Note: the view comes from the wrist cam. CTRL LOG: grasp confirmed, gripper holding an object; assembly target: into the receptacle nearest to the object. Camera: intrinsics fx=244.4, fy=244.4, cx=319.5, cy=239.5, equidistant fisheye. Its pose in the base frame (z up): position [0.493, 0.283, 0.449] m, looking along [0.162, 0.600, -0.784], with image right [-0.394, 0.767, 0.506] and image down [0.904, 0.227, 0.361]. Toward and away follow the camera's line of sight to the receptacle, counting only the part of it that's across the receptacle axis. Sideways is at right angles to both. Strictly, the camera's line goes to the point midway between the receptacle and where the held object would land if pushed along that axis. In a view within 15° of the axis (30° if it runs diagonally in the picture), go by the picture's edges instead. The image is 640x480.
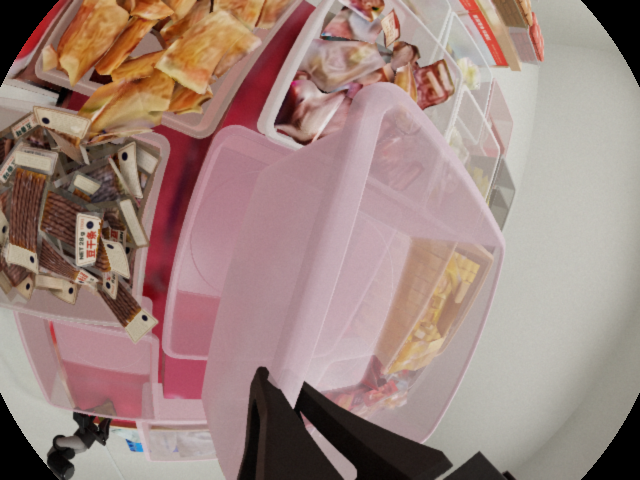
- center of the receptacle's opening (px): (292, 280)
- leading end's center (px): (326, 312)
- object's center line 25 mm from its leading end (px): (340, 320)
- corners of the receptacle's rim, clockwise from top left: (227, 130), (399, 214), (329, 353), (167, 352)
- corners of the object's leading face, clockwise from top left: (263, 162), (412, 238), (360, 384), (200, 402)
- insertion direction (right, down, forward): [-0.51, -0.36, 0.78]
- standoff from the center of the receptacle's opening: 61.7 mm
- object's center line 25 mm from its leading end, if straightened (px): (338, 325)
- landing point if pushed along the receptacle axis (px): (302, 286)
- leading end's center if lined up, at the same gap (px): (315, 307)
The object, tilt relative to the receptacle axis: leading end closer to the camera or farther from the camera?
farther
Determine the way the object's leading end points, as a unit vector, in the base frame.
[0.22, 0.00, -0.98]
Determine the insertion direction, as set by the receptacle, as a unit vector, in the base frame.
[0.00, 0.00, -1.00]
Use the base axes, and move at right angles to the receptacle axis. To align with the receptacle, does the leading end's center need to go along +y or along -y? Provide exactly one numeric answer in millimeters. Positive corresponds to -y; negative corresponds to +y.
19.5
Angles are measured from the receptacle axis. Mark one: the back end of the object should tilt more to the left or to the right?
left
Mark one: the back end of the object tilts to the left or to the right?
right
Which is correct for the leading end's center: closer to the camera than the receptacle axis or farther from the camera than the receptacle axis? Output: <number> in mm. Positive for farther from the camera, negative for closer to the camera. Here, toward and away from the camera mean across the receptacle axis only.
19.8
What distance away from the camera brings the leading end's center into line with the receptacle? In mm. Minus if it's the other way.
-19.8
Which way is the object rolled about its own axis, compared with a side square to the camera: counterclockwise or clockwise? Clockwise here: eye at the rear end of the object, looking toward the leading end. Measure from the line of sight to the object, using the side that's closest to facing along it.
counterclockwise
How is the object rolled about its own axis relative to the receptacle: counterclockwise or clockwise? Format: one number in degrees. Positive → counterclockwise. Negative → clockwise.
-2
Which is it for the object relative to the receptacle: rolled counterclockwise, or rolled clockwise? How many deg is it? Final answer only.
2° clockwise
